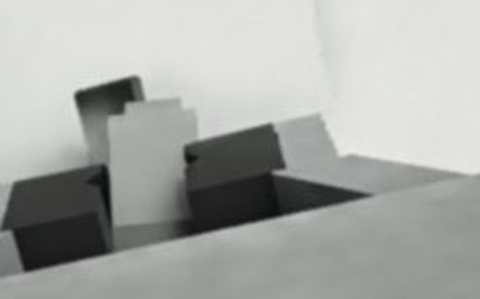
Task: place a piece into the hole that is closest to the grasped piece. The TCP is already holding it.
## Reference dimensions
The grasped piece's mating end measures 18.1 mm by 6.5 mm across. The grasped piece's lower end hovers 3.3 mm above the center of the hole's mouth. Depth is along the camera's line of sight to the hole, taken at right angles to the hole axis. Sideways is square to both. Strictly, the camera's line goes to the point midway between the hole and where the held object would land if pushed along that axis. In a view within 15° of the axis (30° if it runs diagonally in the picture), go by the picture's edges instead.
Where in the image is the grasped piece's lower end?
[161, 174]
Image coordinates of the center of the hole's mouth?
[126, 165]
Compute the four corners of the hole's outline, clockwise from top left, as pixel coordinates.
[72, 92], [139, 74], [176, 234], [113, 252]
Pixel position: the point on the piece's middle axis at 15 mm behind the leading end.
[162, 225]
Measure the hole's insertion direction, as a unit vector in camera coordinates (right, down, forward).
[-0.19, -0.34, 0.92]
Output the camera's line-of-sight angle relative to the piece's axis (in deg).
20.5°
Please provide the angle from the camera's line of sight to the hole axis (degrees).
21.5°
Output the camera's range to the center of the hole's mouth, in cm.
15.5 cm
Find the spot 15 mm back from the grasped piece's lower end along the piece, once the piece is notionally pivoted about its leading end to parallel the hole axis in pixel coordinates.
[188, 222]
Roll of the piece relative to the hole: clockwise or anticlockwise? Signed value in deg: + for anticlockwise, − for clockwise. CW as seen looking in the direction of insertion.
-6.7
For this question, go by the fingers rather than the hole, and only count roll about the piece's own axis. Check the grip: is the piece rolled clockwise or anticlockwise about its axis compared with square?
clockwise
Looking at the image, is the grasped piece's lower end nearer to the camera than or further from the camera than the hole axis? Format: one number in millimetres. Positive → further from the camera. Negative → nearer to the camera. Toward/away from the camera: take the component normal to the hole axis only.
2
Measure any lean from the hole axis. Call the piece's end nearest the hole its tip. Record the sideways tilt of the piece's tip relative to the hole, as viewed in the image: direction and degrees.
Right, 9.9°
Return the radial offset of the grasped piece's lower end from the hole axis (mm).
3 mm
